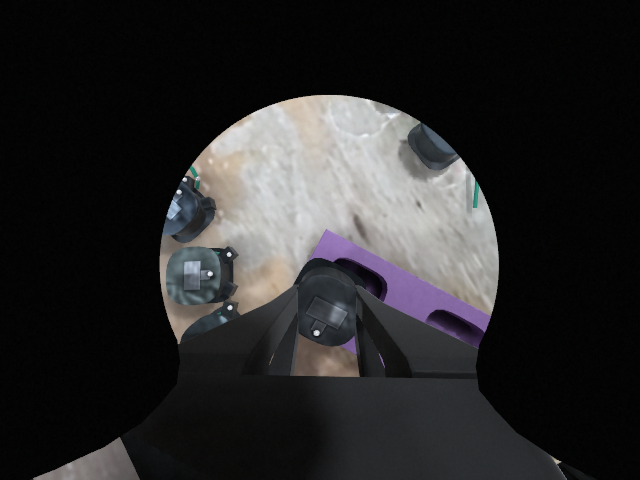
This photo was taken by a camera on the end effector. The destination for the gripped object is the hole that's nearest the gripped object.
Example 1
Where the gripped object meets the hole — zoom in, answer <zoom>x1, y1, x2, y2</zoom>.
<zoom>220, 180, 410, 370</zoom>
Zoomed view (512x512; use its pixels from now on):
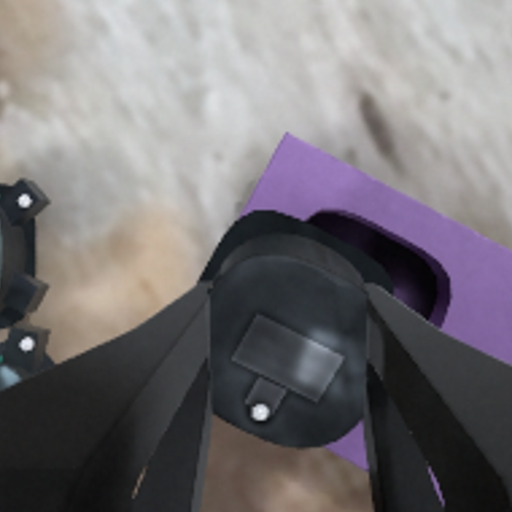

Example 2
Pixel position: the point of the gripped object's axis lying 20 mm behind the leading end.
(283, 362)

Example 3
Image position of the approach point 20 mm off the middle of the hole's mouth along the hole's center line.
(359, 320)

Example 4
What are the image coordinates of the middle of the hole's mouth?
(349, 311)

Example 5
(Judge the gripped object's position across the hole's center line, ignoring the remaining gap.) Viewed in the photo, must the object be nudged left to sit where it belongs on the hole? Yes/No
No

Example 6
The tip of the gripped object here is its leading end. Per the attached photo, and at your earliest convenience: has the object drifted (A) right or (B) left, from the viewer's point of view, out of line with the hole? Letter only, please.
B

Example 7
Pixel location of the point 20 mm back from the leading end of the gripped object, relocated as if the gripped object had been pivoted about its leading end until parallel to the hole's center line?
(283, 322)

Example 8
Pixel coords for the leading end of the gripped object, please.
(283, 313)

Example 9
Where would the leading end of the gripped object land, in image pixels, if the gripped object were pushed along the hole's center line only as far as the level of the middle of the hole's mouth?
(284, 308)

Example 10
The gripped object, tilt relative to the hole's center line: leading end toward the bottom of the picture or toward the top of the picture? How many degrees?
Up, 20°

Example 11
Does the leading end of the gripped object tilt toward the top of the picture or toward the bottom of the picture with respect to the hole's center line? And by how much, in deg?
Up, 20°

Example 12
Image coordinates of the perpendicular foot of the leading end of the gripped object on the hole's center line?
(355, 316)
